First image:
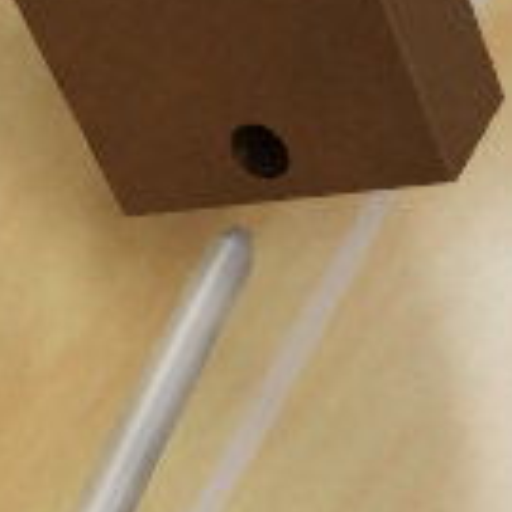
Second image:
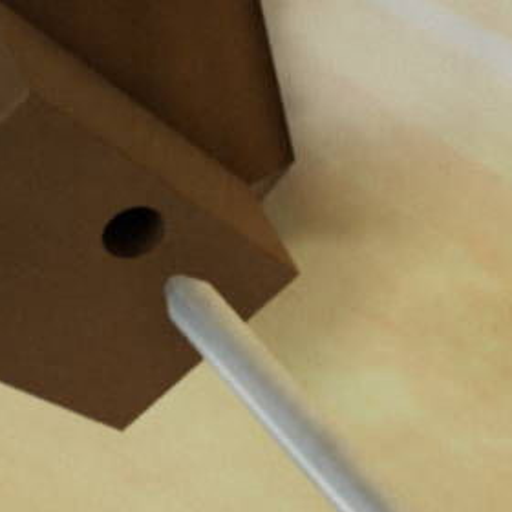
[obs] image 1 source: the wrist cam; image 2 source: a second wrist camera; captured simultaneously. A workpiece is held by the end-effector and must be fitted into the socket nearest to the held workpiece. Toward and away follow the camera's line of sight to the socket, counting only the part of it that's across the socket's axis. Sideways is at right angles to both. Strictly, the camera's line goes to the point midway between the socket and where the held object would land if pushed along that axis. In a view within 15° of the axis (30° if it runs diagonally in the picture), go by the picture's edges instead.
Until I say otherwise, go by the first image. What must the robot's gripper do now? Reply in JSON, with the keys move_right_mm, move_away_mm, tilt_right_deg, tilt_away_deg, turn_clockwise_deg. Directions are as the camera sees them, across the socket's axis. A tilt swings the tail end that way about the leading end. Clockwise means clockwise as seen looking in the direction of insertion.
{"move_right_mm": -4.5, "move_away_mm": 0.5, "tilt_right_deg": -7, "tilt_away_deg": -7, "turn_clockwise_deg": 0}
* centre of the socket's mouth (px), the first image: (259, 151)
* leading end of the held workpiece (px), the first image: (241, 234)
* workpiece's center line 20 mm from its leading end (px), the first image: (177, 354)
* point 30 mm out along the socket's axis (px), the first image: (155, 289)
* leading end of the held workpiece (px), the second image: (176, 284)
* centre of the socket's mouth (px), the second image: (134, 233)
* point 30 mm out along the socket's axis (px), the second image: (219, 399)
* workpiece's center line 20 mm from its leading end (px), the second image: (259, 384)
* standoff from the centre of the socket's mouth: 14.6 mm
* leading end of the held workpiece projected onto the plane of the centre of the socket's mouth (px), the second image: (135, 206)
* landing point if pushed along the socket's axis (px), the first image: (288, 169)
